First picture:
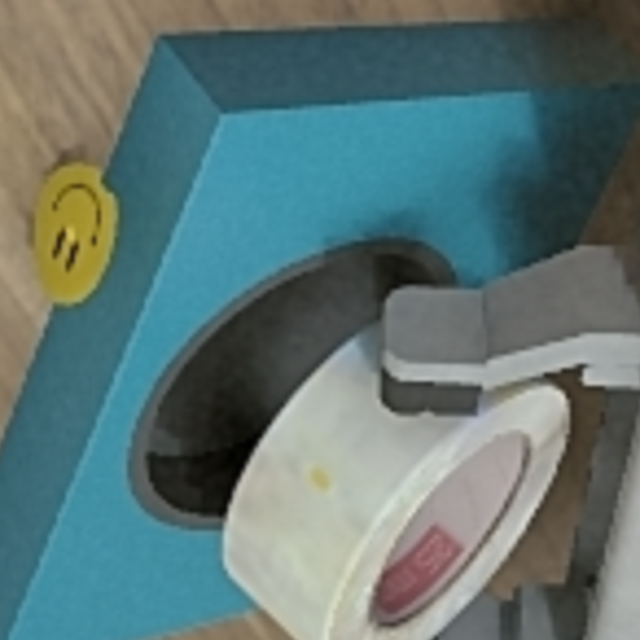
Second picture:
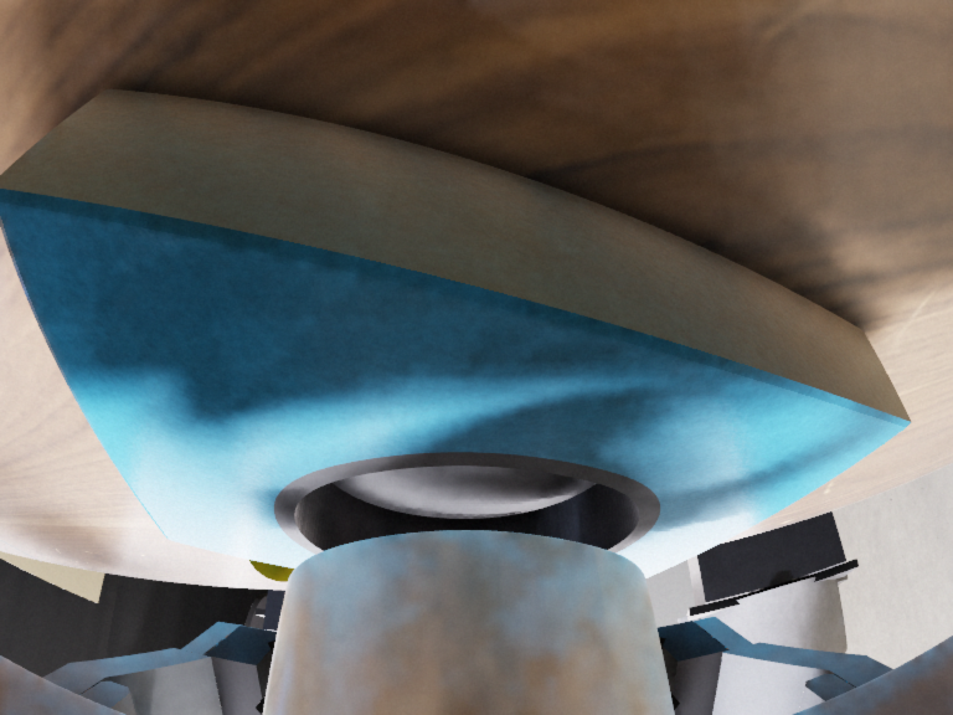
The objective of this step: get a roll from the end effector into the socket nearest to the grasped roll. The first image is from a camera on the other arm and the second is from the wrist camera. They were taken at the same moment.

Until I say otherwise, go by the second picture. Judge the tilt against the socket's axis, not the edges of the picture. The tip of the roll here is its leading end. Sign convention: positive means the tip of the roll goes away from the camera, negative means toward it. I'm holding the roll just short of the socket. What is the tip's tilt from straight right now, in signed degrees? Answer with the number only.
13

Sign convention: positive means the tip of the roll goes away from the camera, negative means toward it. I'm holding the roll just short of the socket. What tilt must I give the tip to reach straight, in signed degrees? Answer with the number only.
-13
